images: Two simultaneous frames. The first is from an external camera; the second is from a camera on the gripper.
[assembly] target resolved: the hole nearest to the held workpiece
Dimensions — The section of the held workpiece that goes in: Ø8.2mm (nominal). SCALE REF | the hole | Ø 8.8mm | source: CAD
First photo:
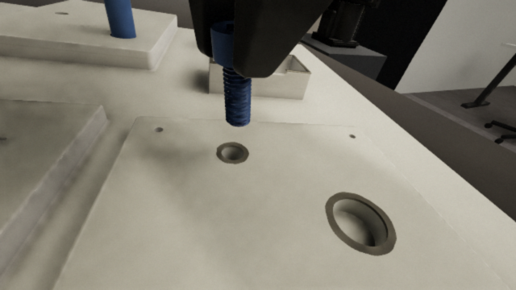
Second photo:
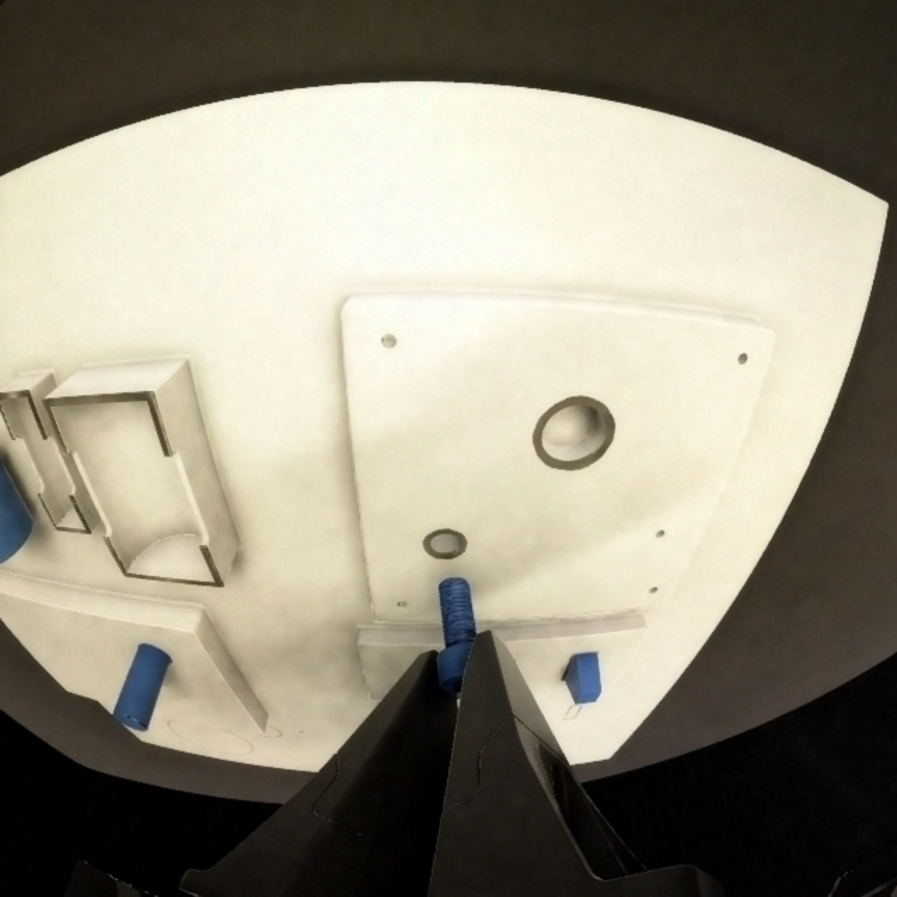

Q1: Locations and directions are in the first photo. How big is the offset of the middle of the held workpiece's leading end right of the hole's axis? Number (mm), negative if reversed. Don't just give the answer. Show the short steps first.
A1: Leading end at (238, 120), hole at (232, 152)
Gap along the axis ≈ 15.8 mm
Pushed straight in, it lands at (233, 155)
Its miss has a component of 1.3 px right
Scale that way ≈ 2.62 px/mm
Offset = 1.3 / 2.62 = 0.5 mm
Final answer: 0.5
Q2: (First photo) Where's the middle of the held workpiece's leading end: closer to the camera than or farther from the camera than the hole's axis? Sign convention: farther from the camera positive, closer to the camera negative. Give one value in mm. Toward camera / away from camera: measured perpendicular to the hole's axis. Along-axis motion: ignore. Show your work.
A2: The first photo: leading end at (238, 120), hole at (232, 152)
The second photo: leading end at (453, 585), hole at (445, 544)
Let g be the gap along the axis, d the offset away from the first photo's camera, and s the offset to the right in the first photo
s ≈ 0.5 mm
In the first photo it looks 11.0 mm out along the axis: 0.76 g + 0.65 d = 11.0
In the second photo it looks 1.6 mm across the axis (right is positive): -0.98 d + 0.22 s = 1.6
Solving: g = 15.8 mm, d = -1.5 mm
Final answer: -1.5
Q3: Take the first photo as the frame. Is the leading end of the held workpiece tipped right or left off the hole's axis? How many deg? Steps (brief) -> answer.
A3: Leading end at (238, 120)
10 mm back along its center line: (237, 93)
If it were straight, that would be at (241, 92)
The difference has a component of 3.7 px left
At about 3.29 px/mm, that's 3.7 / 3.29 = 1.1 mm
Its tail end leans asin(1.1 / 10) = 6° that way, so its leading end points right
Final answer: Right, 6 deg
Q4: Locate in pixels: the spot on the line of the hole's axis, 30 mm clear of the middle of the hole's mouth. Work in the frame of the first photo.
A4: (241, 77)
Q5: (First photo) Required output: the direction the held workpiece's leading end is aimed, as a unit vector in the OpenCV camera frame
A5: [-0.05, 0.73, 0.68]
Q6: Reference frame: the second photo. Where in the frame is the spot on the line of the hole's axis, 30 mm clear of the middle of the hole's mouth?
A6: (450, 629)
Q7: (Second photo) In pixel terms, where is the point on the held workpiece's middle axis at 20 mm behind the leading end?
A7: (462, 653)
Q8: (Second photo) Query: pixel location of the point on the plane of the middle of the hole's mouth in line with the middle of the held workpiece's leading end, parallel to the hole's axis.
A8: (450, 543)
